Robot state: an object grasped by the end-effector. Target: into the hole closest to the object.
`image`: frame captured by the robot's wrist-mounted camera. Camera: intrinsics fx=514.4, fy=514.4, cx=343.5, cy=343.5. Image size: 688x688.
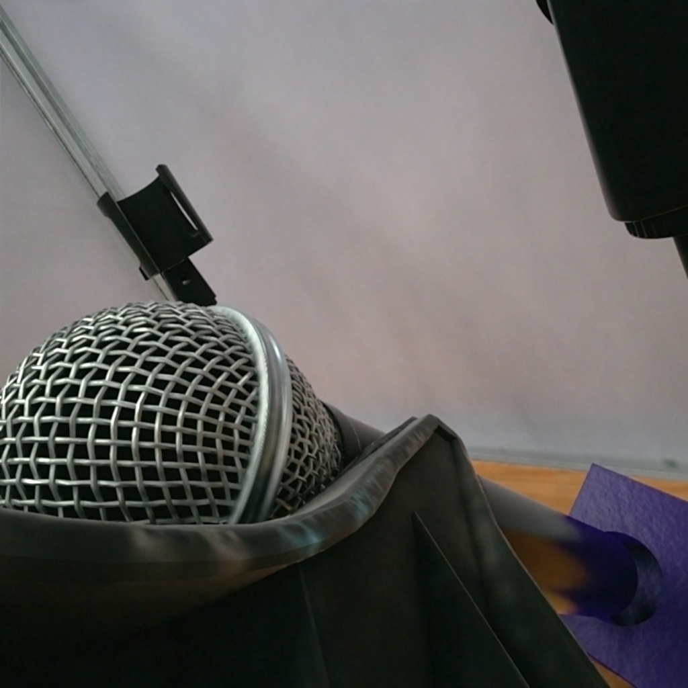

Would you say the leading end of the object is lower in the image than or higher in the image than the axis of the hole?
lower
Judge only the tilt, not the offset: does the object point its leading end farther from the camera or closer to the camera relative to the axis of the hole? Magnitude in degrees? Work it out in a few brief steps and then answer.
If it were straight, the object would be seen about 19° from end-on
It's seen about 18° from end-on
Its rear end leans 19 - 18 = 1° closer to the camera, so its leading end points farther from the camera
Answer: 1° farther
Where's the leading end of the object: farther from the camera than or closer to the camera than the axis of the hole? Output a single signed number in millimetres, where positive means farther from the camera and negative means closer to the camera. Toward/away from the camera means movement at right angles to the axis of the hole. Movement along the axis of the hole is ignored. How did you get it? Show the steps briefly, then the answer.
Leading end at (593, 571), hole at (614, 576)
Gap along the axis ≈ 16.4 mm
Pushed straight in, it lands at (605, 577)
Its miss has a component of 7.6 px farther from the camera
Scale that way ≈ 2.54 px/mm
Offset = 7.6 / 2.54 = 3.0 mm
Answer: +3.0
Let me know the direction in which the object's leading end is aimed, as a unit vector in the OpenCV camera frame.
[0.65, 0.38, 0.65]
